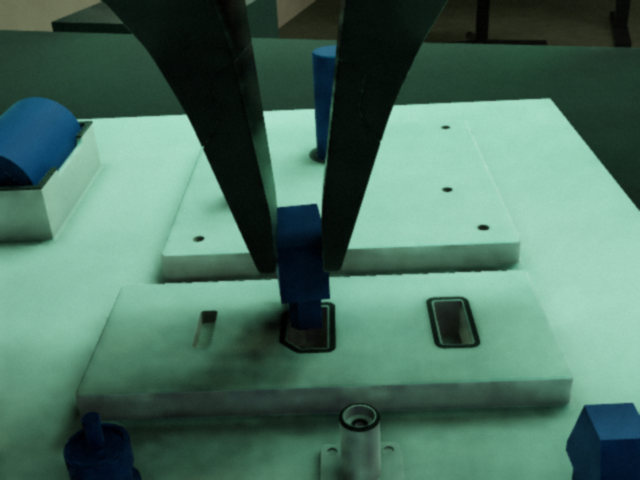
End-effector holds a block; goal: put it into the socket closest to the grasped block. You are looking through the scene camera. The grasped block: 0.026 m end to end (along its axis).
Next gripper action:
Move the block 0.8 mm right and 6.2 mm toward the camera. Then guide it straight in.
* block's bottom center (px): [303, 311]
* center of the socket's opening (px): [307, 326]
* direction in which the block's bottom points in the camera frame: [0.04, 0.87, 0.50]
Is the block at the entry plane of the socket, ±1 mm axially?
yes
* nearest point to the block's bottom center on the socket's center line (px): [307, 324]
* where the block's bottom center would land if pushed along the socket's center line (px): [303, 313]
